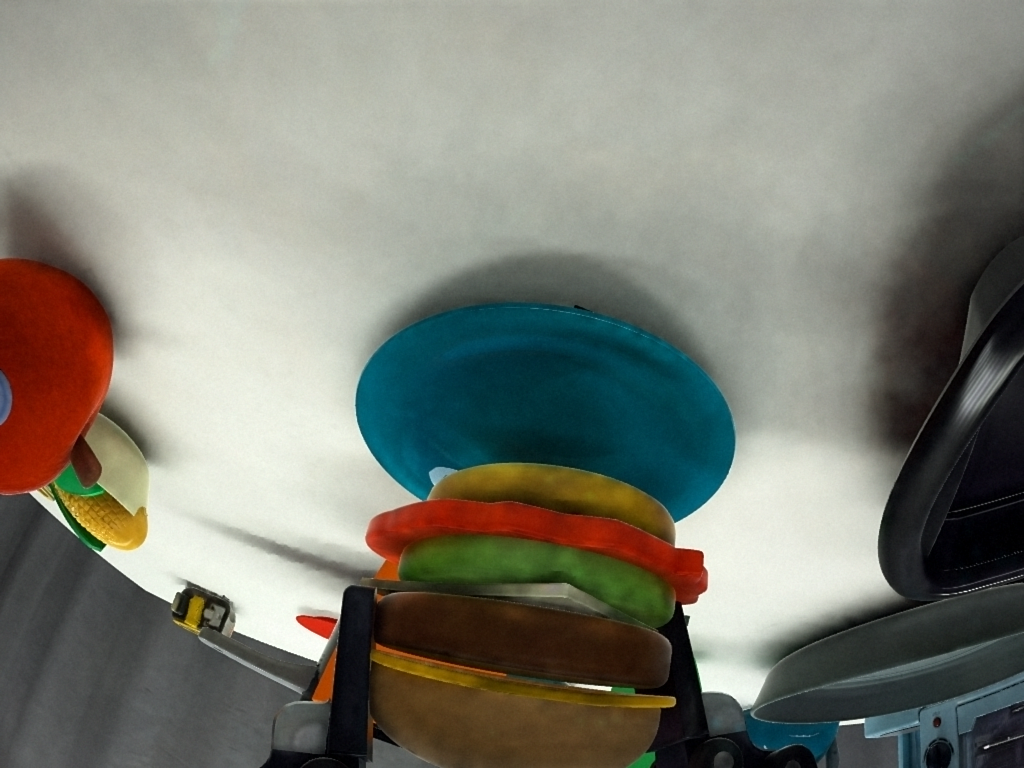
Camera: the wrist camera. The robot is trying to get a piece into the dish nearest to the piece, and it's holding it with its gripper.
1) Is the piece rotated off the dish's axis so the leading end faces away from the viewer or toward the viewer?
toward

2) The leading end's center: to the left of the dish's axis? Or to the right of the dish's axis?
right

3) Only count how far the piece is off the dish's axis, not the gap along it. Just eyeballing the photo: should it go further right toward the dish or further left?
It should go further left.

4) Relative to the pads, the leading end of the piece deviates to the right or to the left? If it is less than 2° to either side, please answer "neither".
right

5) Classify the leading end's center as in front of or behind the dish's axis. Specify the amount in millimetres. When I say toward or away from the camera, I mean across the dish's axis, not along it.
3.7 mm behind

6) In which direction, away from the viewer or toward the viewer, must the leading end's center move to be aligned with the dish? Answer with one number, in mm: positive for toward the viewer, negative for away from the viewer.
3.7

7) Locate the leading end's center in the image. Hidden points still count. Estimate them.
(551, 510)

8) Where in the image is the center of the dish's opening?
(538, 458)

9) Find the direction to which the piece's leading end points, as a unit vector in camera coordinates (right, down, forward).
[0.17, -0.82, 0.54]

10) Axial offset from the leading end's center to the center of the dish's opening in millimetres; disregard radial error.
12.4 mm

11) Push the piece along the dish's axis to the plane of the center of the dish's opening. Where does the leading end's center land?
(557, 469)

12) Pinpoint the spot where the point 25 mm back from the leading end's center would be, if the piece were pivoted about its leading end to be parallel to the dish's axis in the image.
(535, 604)

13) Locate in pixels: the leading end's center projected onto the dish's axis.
(531, 500)
